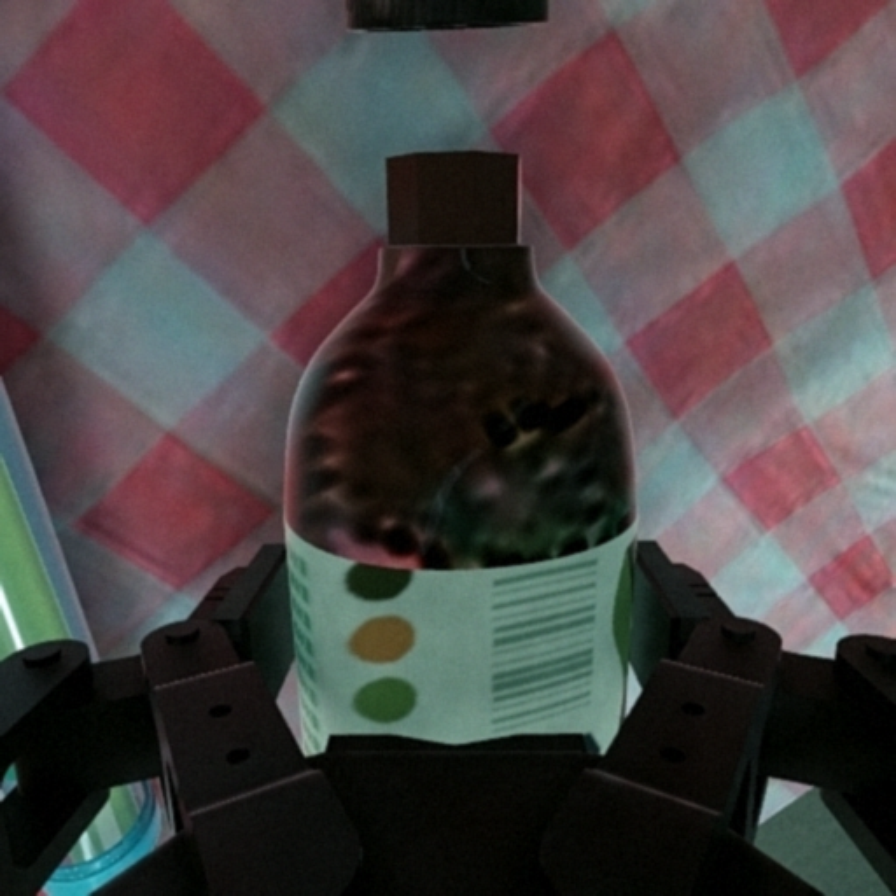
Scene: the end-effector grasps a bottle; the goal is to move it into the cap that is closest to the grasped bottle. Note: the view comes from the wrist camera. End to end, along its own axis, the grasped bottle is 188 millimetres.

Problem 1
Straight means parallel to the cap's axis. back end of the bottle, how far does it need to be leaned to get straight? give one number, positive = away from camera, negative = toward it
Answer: +13°
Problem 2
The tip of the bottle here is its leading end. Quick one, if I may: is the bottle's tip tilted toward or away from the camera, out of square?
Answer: Away
